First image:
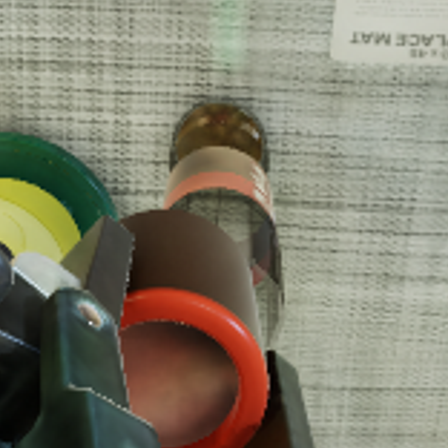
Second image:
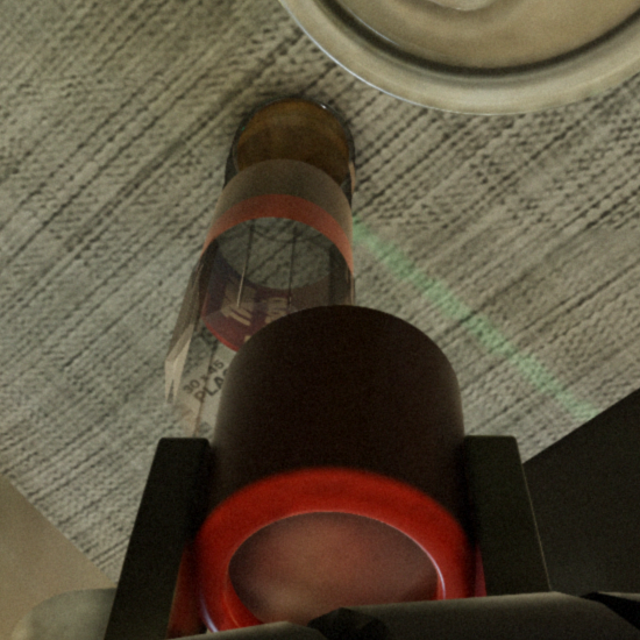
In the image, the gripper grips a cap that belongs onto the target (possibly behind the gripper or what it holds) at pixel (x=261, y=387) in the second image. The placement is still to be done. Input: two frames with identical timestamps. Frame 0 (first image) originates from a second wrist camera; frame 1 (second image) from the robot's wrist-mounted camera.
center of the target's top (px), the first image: (211, 312)
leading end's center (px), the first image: (164, 291)
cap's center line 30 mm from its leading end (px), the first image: (157, 368)
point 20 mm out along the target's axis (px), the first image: (206, 364)
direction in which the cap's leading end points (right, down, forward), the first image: [0.05, -0.22, 0.97]
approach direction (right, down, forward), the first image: [0.11, -0.25, 0.96]
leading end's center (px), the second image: (340, 407)
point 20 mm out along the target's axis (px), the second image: (252, 460)
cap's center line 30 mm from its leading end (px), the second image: (337, 544)
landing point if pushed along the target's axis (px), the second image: (339, 384)
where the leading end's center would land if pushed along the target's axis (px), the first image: (167, 276)
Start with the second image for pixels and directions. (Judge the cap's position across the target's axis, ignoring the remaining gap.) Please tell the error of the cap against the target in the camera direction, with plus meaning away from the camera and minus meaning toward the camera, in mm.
-1 mm
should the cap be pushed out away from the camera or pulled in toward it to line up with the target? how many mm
pushed out away from the camera, 1 mm
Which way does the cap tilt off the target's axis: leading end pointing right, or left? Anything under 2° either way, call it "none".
none
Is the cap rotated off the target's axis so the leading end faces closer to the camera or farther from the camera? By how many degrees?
closer, 4°
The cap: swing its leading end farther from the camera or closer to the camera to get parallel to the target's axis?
farther
